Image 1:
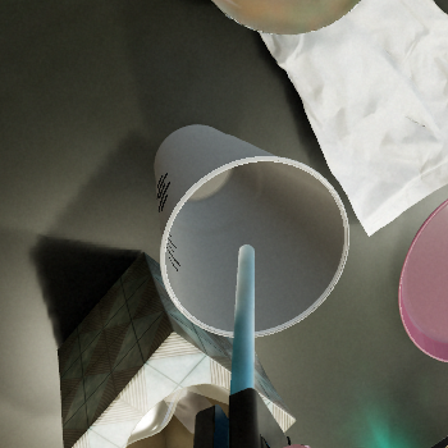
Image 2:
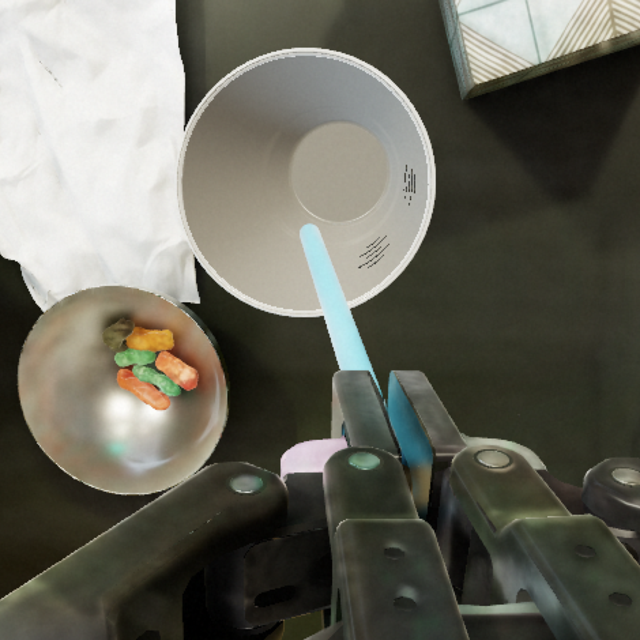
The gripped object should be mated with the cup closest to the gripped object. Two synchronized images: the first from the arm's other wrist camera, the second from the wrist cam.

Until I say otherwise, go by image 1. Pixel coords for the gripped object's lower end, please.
[246, 251]
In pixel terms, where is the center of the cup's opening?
[258, 252]
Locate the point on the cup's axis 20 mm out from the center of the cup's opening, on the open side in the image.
[270, 268]
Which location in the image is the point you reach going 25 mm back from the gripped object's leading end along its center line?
[246, 270]
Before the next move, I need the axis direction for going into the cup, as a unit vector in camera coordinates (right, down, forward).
[-0.32, -0.53, 0.78]
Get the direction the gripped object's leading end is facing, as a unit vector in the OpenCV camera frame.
[-0.06, -0.50, 0.87]
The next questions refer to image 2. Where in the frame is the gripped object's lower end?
[309, 232]
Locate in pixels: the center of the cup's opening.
[301, 188]
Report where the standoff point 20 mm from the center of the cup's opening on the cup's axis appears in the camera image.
[294, 190]
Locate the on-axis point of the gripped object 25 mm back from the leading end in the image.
[316, 254]
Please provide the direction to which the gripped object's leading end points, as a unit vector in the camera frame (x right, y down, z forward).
[-0.06, -0.45, 0.89]
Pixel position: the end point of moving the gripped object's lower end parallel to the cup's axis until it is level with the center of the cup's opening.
[315, 227]
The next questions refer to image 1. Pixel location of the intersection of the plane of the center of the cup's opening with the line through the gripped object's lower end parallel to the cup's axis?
[236, 235]
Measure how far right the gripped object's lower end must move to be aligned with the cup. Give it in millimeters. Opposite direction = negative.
+11.1
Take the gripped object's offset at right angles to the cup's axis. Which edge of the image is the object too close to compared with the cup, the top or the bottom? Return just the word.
top
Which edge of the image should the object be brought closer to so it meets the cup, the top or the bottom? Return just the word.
bottom
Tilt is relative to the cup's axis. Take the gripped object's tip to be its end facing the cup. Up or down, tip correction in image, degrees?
Up 4°
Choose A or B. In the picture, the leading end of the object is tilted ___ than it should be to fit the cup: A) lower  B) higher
A
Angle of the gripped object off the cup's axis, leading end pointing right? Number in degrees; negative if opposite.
+16
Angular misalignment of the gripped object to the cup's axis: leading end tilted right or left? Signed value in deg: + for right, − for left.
+16
